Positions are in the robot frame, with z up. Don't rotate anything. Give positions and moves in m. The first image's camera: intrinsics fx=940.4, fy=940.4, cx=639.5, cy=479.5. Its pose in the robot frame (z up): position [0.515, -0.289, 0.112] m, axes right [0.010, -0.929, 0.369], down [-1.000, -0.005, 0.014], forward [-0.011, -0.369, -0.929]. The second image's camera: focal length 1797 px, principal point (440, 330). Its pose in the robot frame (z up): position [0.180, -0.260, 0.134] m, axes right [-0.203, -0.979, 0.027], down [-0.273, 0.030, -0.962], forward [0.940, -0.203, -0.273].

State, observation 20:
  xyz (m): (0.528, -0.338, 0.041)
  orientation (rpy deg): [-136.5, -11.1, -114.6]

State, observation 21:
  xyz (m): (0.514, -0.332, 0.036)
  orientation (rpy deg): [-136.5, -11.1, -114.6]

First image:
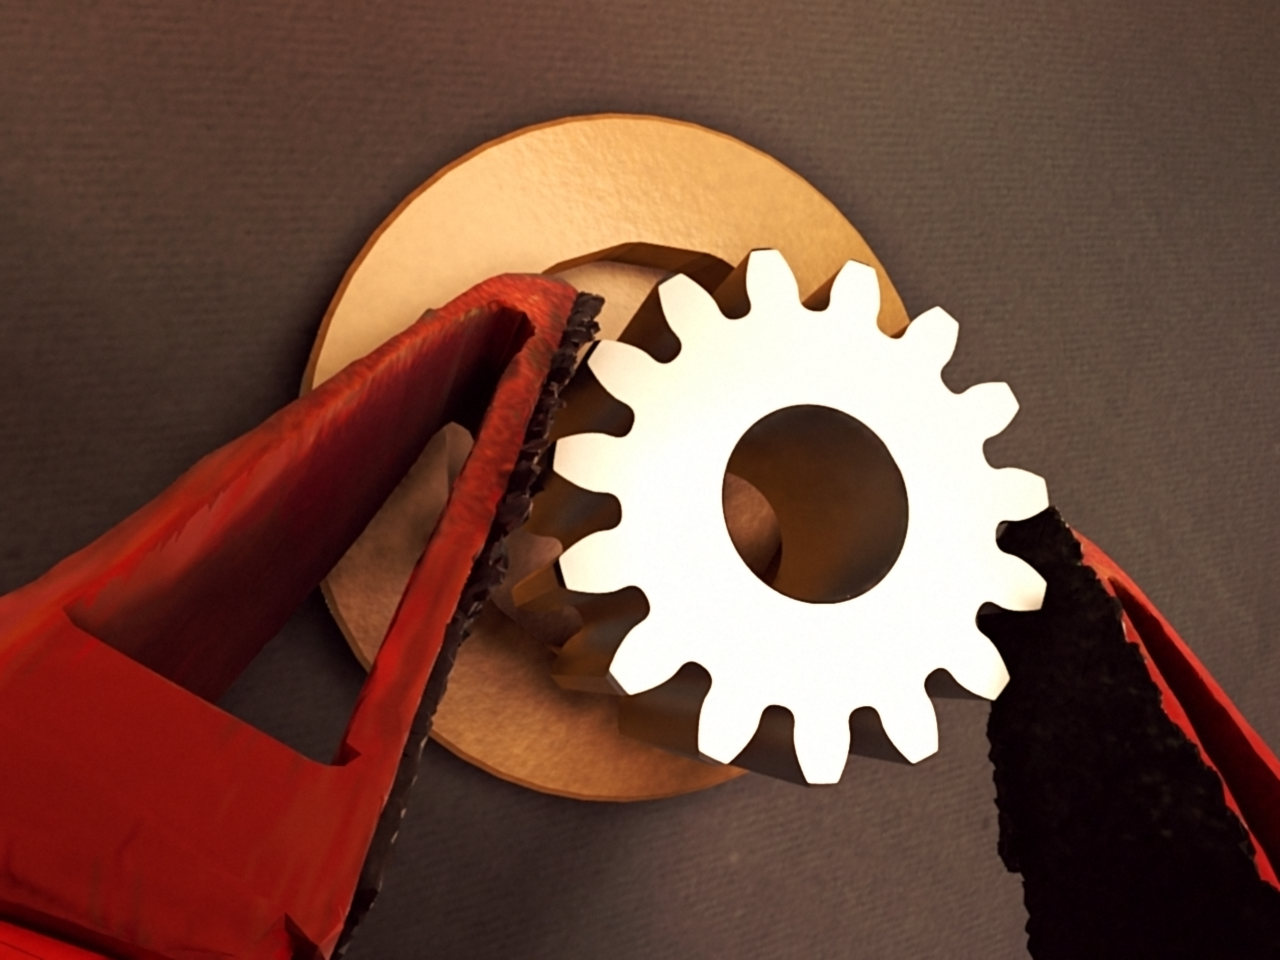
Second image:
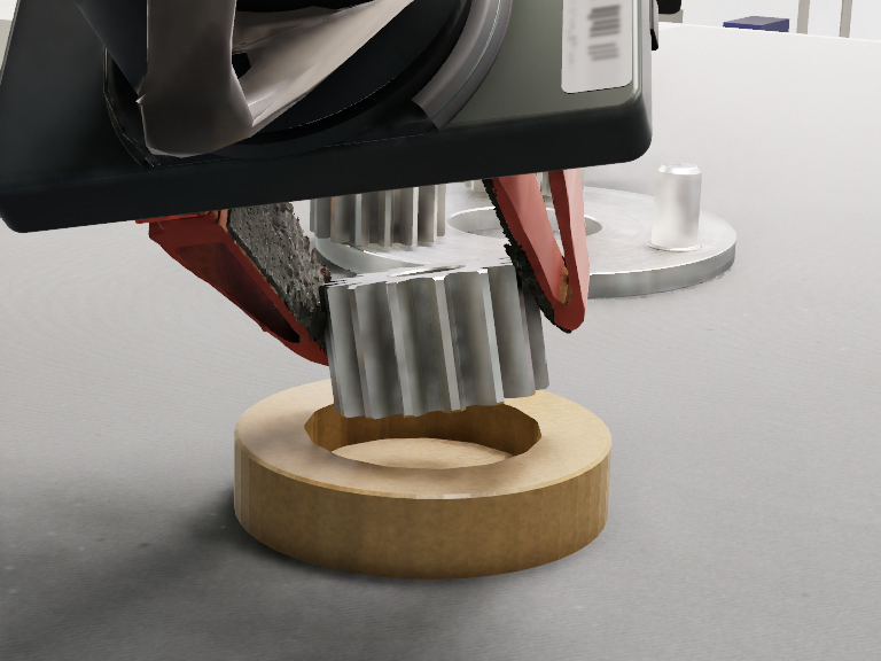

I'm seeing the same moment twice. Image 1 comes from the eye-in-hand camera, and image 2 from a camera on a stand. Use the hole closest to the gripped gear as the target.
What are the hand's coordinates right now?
(0.514, -0.332, 0.036)
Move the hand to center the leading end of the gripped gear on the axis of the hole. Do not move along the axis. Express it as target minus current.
(0.009, 0.002, 0.000)
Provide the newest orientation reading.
[-136.5, -11.1, -114.6]
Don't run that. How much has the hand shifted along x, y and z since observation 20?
(-0.014, 0.006, -0.005)
